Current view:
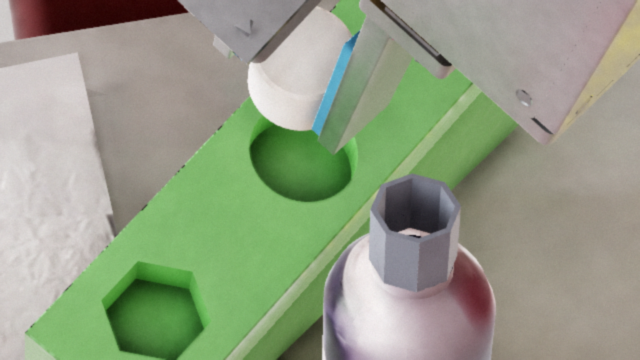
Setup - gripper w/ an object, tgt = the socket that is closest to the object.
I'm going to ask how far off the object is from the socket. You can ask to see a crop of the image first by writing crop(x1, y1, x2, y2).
crop(140, 30, 440, 330)
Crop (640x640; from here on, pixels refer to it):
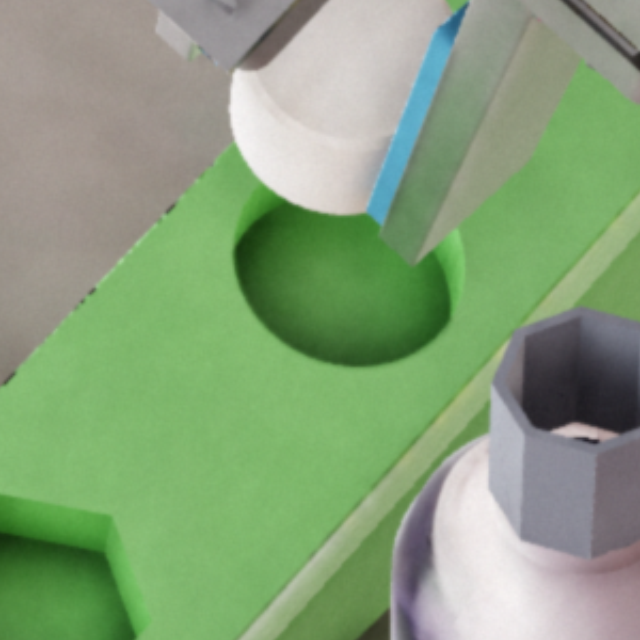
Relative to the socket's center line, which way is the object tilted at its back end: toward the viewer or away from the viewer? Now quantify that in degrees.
4.2° toward
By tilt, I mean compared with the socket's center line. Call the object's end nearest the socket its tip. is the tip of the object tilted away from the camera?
yes
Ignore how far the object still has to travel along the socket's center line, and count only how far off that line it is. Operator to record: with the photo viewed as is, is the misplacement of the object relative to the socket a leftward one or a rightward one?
Leftward
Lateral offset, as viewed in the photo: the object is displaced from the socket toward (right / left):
Left
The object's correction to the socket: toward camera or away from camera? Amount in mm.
Toward camera, 4 mm.
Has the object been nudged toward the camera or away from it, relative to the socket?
Away from it
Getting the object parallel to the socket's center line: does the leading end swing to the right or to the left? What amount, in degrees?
1.2° left
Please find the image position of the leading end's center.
[337, 113]
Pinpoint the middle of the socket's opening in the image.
[349, 258]
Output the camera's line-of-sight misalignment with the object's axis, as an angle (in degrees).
21.6
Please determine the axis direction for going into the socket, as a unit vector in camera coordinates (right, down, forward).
[-0.12, 0.38, 0.92]
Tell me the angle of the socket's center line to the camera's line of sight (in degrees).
24.1
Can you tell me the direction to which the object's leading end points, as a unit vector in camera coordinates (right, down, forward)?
[-0.08, 0.32, 0.94]
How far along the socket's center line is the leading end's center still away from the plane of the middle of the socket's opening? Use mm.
32 mm
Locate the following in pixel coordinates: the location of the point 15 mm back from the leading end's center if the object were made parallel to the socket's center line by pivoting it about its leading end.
[351, 61]
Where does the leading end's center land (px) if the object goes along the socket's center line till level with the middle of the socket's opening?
[310, 217]
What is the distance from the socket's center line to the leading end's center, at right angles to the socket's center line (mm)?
8
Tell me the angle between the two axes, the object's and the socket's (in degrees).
4.4
